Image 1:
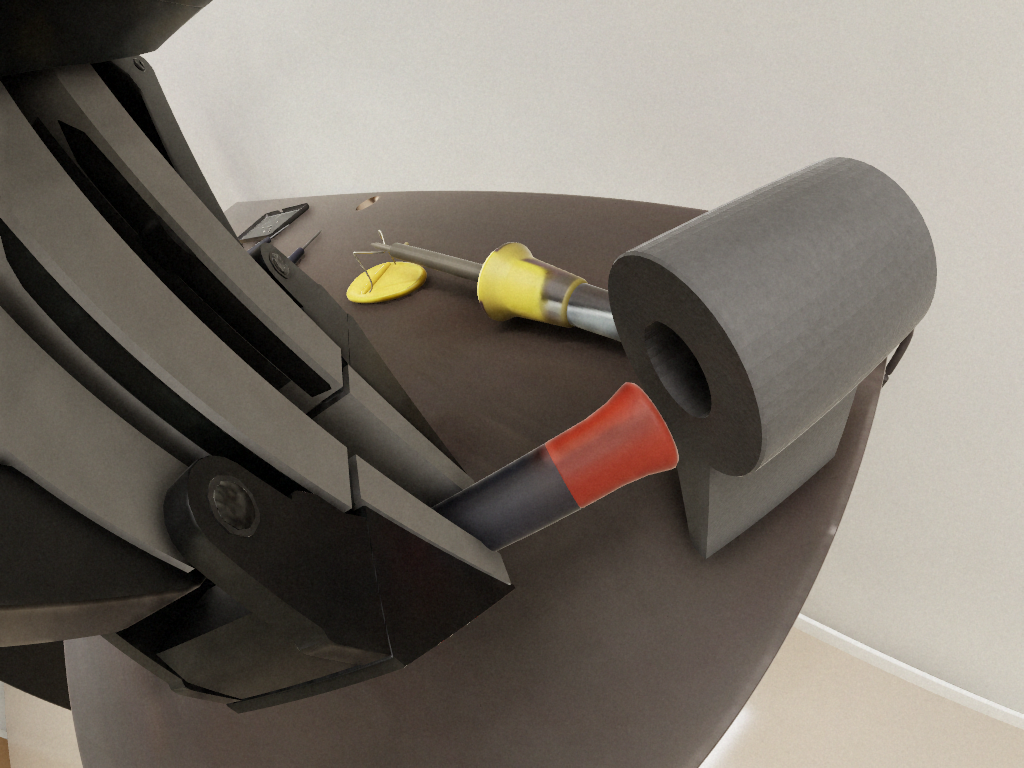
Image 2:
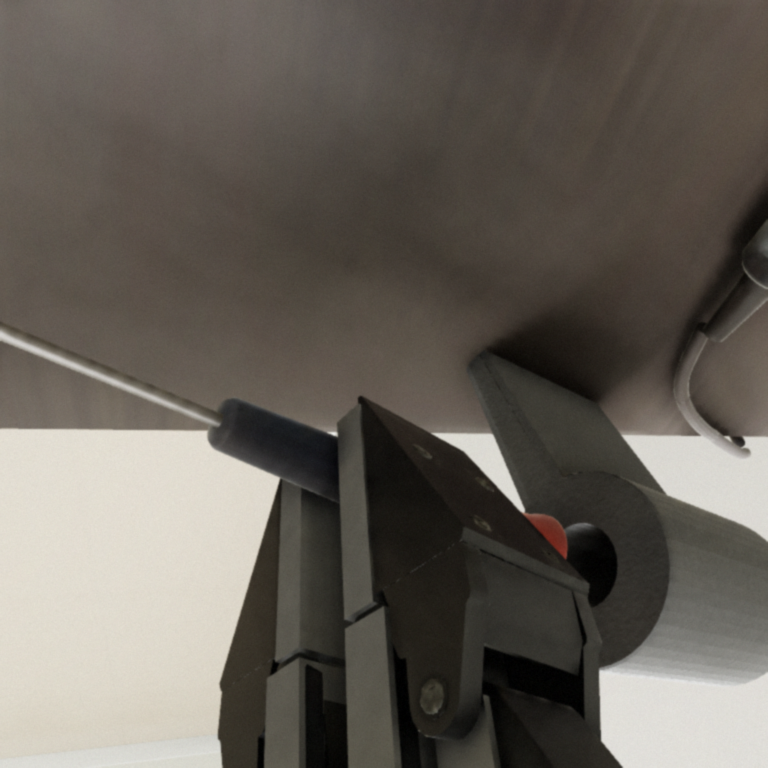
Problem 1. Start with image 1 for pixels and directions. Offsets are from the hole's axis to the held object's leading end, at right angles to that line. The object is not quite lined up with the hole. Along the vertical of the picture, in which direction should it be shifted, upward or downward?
Upward
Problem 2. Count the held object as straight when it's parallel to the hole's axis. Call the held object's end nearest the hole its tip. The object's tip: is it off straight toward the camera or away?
Toward, by 5°.
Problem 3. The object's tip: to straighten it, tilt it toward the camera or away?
Away, by 5°.
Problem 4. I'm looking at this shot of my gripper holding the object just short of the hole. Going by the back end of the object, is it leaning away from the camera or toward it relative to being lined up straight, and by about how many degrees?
Away from the camera, 5°
